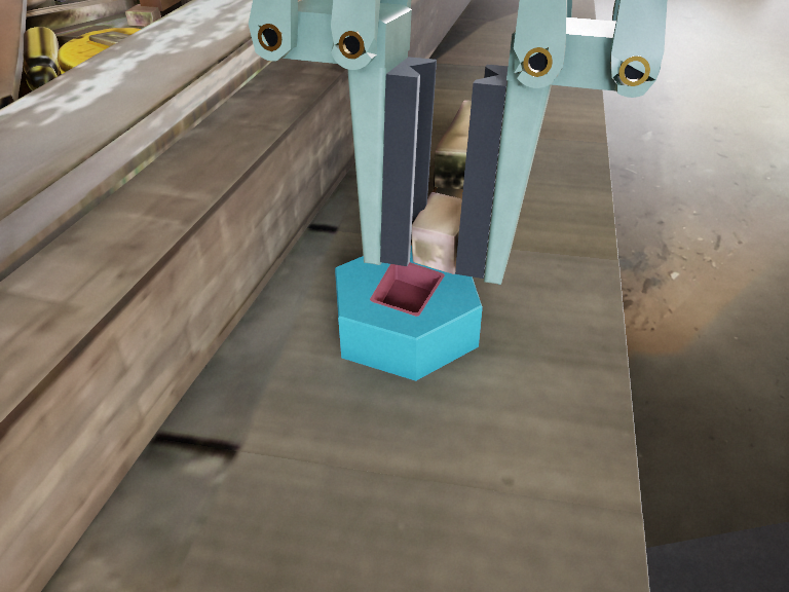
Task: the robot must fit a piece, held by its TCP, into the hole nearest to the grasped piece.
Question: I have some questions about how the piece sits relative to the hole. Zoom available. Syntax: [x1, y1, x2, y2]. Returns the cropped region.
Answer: [310, 150, 530, 370]
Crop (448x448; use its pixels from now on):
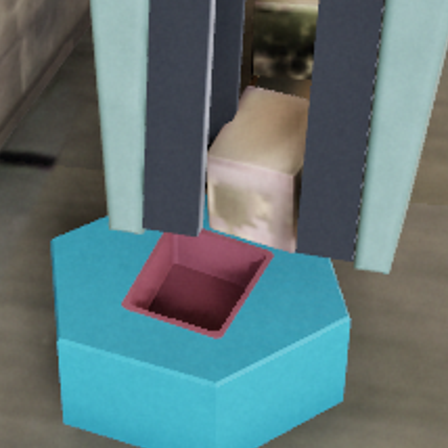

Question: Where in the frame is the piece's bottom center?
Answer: (270, 201)

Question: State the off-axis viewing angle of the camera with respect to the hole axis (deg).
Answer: 52°

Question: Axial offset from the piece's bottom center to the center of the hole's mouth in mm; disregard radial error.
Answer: 16 mm

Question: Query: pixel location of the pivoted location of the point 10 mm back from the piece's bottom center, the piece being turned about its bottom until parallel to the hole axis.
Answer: (273, 141)

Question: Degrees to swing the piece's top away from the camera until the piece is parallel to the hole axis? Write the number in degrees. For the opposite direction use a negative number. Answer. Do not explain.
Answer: 2

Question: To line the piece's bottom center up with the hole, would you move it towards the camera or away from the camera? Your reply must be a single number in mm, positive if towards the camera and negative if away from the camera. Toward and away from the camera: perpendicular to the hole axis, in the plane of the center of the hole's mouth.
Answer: -3

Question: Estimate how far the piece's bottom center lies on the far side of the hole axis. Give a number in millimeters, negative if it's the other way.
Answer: -3
